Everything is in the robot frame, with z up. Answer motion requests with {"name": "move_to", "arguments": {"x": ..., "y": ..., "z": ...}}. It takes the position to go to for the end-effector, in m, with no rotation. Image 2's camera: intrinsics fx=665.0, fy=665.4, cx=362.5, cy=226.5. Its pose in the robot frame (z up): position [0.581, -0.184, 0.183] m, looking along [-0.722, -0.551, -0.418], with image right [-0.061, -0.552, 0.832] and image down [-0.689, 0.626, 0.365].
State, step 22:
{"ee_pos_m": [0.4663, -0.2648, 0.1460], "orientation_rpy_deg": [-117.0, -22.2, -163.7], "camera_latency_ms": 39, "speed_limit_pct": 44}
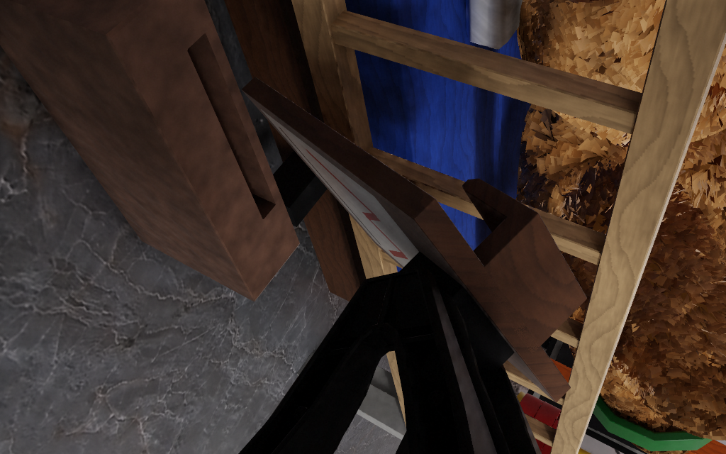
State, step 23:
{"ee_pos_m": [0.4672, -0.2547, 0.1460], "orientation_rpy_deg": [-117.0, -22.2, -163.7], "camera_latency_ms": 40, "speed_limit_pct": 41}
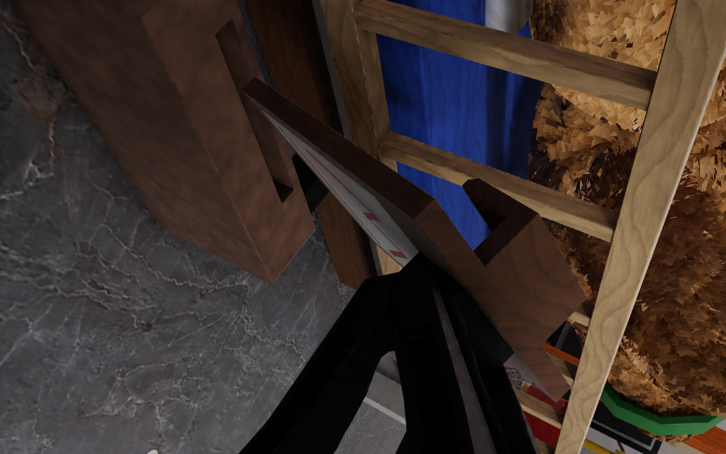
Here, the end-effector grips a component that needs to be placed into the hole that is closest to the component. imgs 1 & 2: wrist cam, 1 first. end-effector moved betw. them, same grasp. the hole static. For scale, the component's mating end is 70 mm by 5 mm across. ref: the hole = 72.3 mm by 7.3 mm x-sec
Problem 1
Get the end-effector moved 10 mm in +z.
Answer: {"name": "move_to", "arguments": {"x": 0.4672, "y": -0.2547, "z": 0.1560}}
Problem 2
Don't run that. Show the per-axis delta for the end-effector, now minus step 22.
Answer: [0.0009, 0.0101, 0.0000]
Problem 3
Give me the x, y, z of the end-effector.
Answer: [0.4672, -0.2547, 0.1460]
